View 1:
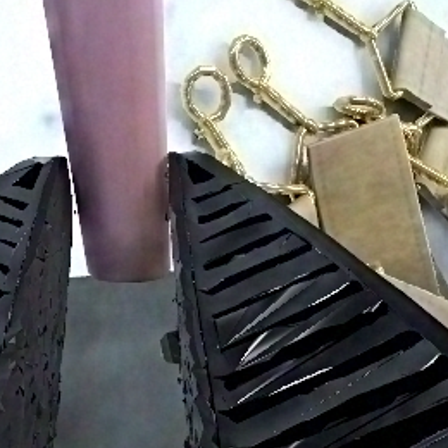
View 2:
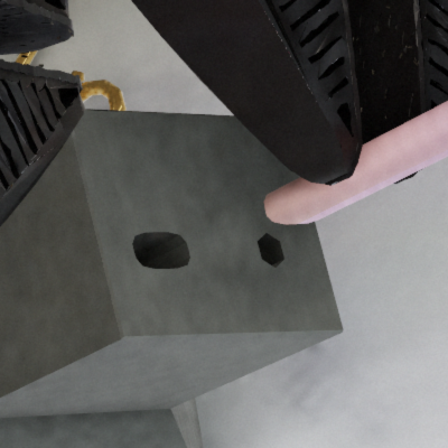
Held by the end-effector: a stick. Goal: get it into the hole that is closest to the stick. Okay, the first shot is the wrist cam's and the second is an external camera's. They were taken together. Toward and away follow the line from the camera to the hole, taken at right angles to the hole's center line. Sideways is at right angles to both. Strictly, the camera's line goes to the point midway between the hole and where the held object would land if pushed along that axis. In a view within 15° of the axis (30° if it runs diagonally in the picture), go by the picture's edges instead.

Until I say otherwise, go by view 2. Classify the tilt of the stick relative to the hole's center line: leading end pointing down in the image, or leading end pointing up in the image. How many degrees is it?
0°
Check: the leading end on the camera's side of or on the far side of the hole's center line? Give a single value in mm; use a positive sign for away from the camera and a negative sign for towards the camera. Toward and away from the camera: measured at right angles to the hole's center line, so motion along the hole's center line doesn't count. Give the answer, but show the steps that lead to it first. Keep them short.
View 2: leading end at [286, 210], hole at [161, 250]
View 1: leading end at [129, 271], hole at [198, 345]
Let g be the gap along the axis, d the offset away from view 2's camera, and s the offset downward in view 2
s ≈ 3.5 mm
In view 2 it looks 20.8 mm out along the axis: 0.74 g + 0.68 d = 20.8
In view 1 it looks -8.1 mm across the axis (right is positive): -0.97 d - 0.22 s = -8.1
Solving: g = 21.2 mm, d = 7.6 mm
=> 7.6
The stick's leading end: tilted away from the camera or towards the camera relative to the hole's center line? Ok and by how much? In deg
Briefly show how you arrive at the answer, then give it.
If it were straight, the stick would be seen about 50° from end-on
It's seen about 45° from end-on
Its tail end leans 50 - 45 = 5° towards the camera, so its leading end points away from the camera
=> Away, 5°
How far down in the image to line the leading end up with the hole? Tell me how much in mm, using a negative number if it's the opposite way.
-3.5
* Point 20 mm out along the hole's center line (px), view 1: [187, 279]
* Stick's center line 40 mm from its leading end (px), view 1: [108, 53]
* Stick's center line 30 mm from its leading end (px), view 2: [410, 147]
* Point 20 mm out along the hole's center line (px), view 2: [243, 208]
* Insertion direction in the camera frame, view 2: [-0.59, 0.32, 0.74]
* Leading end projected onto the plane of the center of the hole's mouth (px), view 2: [198, 255]
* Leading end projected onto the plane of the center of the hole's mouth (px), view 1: [148, 343]
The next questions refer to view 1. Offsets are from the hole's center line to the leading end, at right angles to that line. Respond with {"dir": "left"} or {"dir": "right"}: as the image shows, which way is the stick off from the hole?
{"dir": "left"}
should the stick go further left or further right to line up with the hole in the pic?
further right
